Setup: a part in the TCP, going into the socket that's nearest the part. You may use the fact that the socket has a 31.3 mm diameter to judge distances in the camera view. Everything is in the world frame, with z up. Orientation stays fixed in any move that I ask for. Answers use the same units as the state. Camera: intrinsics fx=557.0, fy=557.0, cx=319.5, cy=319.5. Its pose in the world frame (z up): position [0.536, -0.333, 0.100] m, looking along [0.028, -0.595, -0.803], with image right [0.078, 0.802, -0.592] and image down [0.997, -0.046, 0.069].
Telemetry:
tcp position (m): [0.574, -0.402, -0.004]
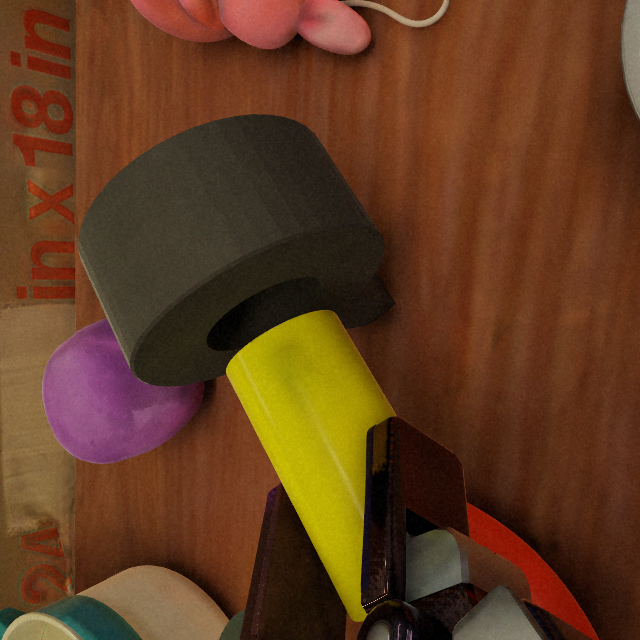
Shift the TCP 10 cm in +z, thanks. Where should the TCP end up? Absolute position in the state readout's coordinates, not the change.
[0.574, -0.402, 0.096]
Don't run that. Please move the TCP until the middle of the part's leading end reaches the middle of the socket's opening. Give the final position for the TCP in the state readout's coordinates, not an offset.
[0.567, -0.405, -0.003]
